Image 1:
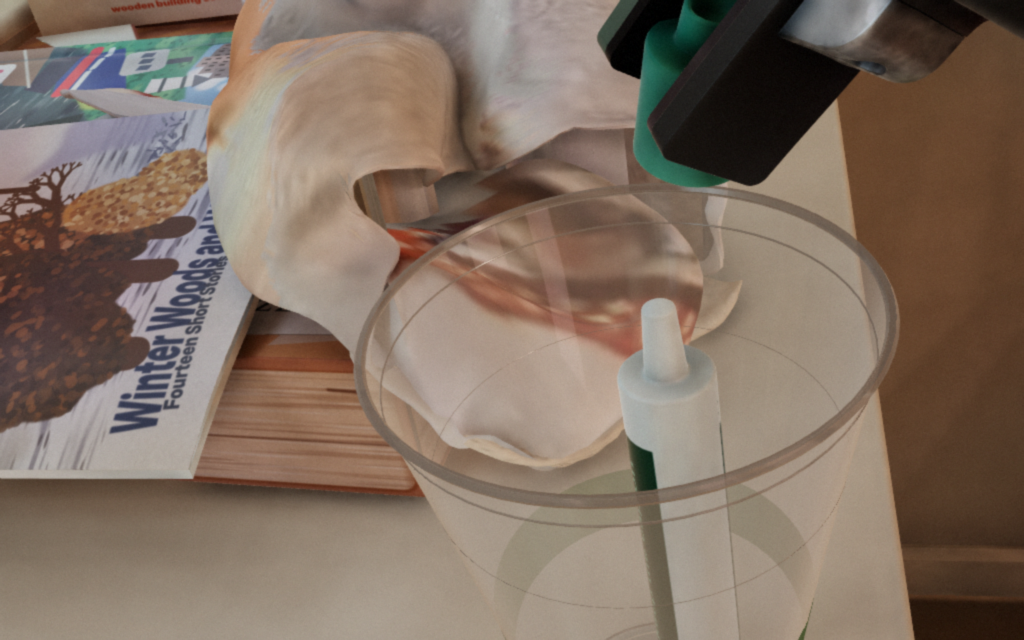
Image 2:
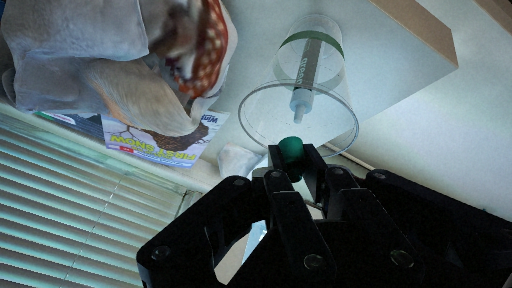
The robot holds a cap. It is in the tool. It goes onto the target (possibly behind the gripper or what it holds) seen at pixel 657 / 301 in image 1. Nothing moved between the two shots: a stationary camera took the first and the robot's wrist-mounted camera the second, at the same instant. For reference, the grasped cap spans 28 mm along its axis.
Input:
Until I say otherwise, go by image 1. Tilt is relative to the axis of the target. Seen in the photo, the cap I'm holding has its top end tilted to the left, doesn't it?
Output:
No
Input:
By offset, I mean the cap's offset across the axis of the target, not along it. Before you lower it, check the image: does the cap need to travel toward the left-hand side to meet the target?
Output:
Yes
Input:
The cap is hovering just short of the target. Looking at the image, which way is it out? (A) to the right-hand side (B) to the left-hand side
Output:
A
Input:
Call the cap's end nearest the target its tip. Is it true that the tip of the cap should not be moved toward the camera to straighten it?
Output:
No
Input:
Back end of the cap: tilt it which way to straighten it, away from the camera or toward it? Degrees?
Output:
Away from the camera, 11.8°
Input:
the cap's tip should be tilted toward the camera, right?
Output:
yes
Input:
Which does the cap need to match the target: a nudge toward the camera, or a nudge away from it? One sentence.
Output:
It needs a nudge toward the camera.
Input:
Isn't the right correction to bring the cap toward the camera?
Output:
Yes
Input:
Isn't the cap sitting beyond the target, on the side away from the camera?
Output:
Yes
